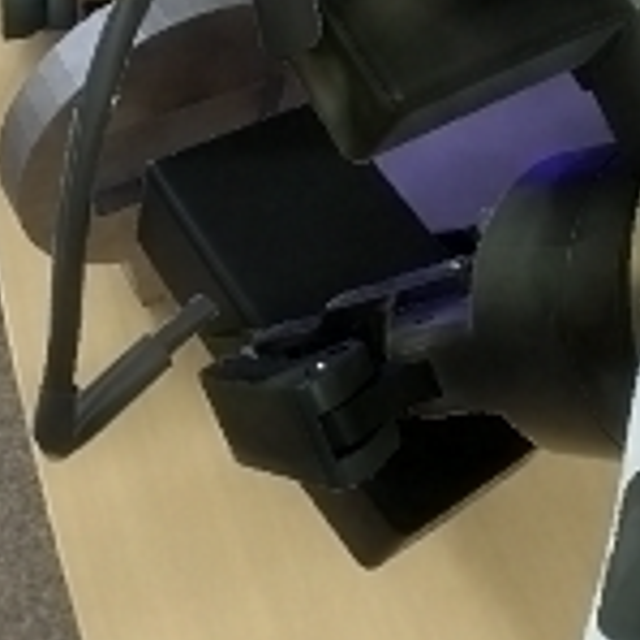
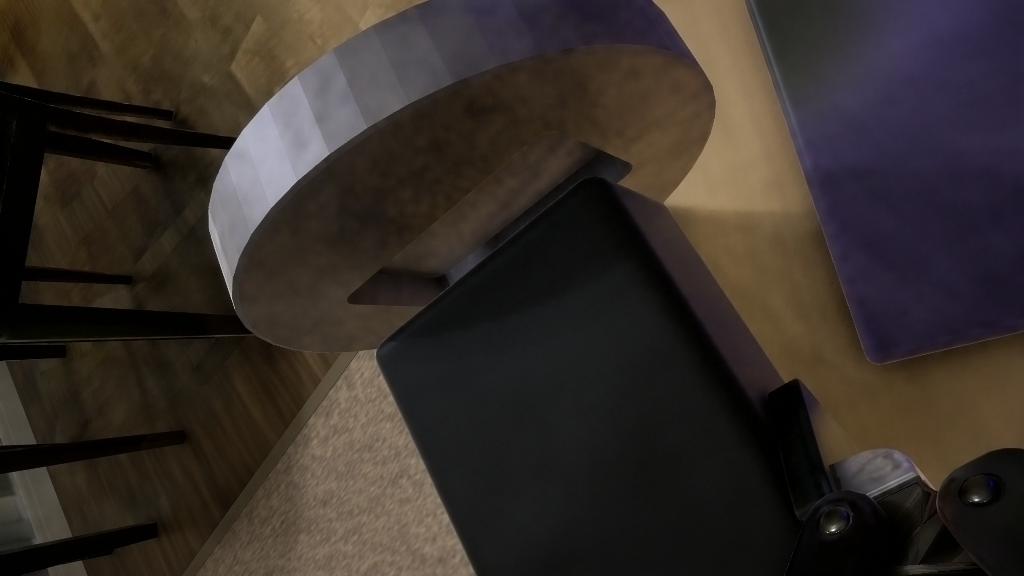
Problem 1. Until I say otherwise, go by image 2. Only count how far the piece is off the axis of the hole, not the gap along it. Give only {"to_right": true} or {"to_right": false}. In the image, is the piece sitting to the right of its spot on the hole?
{"to_right": true}
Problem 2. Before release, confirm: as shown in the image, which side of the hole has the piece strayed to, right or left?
Right
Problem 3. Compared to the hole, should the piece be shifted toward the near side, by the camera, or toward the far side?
Toward the far side, 8 mm.
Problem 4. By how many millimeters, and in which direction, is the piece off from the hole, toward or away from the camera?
8 mm toward the camera
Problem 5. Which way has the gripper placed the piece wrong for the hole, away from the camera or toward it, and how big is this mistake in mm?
Toward the camera, 8 mm.
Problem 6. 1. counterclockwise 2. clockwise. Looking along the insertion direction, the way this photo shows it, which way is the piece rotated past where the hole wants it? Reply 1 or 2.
2
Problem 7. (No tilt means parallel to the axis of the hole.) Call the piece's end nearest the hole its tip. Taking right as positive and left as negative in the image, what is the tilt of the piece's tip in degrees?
-3°
